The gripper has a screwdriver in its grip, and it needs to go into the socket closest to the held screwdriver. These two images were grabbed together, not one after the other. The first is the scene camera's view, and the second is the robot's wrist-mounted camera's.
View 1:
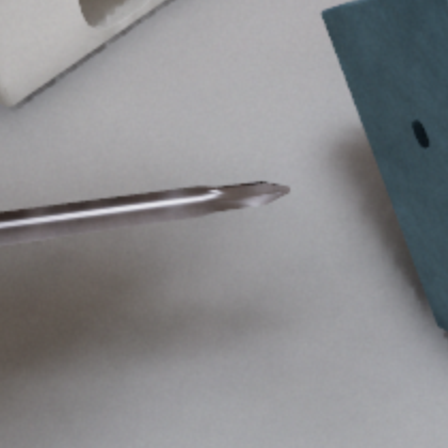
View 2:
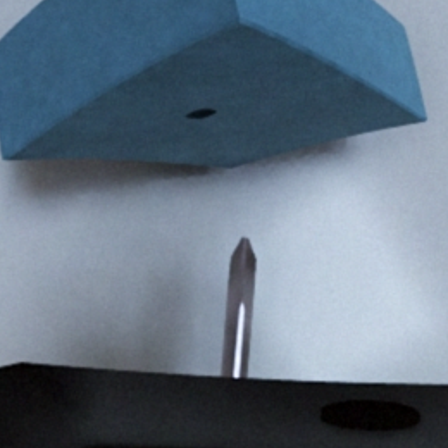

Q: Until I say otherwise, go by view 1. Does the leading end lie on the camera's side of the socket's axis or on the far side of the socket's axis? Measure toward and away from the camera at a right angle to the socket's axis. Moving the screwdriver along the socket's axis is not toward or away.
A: Camera's side

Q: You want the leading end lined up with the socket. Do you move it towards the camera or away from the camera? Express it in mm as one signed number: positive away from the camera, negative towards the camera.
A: 6

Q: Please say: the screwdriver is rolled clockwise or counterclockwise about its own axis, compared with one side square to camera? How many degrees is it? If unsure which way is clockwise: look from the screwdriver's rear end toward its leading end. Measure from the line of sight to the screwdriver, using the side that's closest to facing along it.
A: Unclear from this view: somewhere between 26 deg clockwise and 10 deg counterclockwise. I'd look again from closer, or from another side.

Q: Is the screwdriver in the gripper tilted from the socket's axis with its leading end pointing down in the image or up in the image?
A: Down

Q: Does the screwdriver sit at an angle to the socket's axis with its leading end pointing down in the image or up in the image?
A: Down

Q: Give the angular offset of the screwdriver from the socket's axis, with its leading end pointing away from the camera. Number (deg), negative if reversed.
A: -4

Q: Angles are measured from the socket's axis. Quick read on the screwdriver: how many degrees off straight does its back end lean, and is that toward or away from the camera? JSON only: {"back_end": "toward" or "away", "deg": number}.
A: {"back_end": "away", "deg": 4}
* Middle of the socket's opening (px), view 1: (420, 134)
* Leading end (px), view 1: (289, 189)
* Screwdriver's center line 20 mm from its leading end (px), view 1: (160, 207)
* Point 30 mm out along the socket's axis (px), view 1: (268, 199)
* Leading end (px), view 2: (245, 237)
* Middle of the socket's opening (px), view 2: (200, 114)
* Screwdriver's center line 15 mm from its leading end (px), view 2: (239, 315)
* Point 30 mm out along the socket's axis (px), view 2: (228, 256)
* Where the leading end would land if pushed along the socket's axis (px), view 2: (219, 104)
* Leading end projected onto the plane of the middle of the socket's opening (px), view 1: (430, 128)
